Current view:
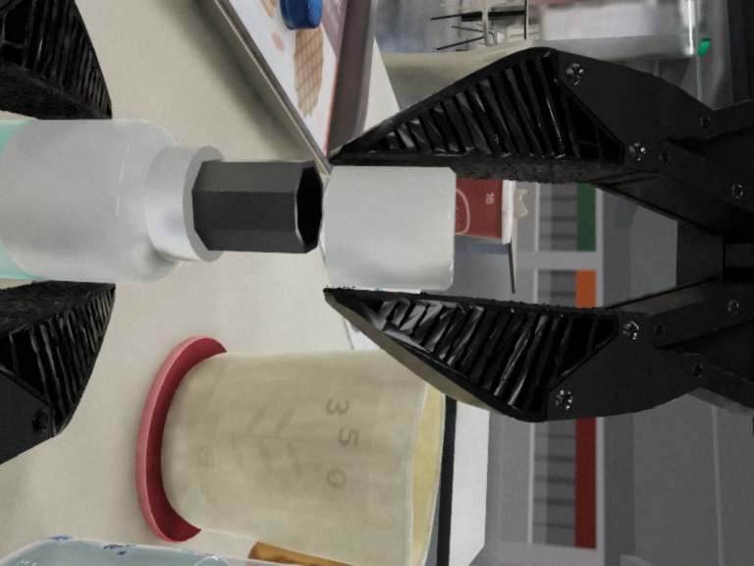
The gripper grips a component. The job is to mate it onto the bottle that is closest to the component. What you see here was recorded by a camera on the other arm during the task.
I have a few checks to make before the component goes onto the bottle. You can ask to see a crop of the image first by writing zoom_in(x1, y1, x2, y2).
zoom_in(230, 110, 450, 330)
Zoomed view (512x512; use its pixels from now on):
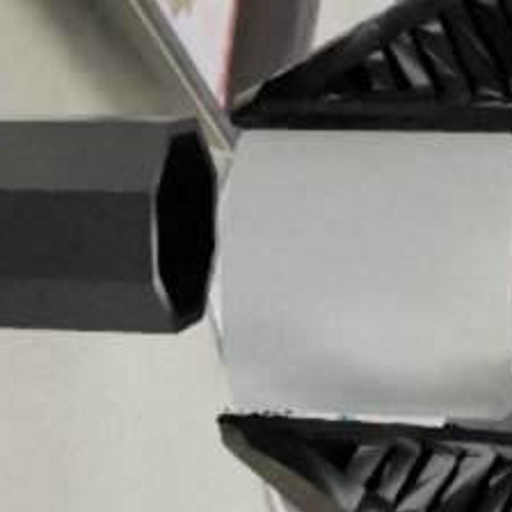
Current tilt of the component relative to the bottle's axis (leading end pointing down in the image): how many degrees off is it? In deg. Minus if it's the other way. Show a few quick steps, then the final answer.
Leading end at [247, 271]
20 mm back along its center line: [454, 276]
If it were straight, that would be at [452, 277]
The difference has a component of 0.0 px down in the image
At about 10.62 px/mm, that's 0.0 / 10.62 = 0.0 mm
Its back end leans asin(0.0 / 20) = 0° that way
Answer: 0
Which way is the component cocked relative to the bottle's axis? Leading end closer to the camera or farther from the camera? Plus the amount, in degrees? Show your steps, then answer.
If it were straight, the component would be seen about 74° from end-on
It's seen about 80° from end-on
Its back end leans 80 - 74 = 6° farther from the camera, so its leading end points closer to the camera
Answer: 6 degrees closer
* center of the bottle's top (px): [186, 224]
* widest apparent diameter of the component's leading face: 282 px
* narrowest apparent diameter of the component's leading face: 50 px
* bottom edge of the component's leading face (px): [244, 411]
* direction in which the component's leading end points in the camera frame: [-0.99, -0.03, 0.12]
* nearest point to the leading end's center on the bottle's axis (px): [248, 226]
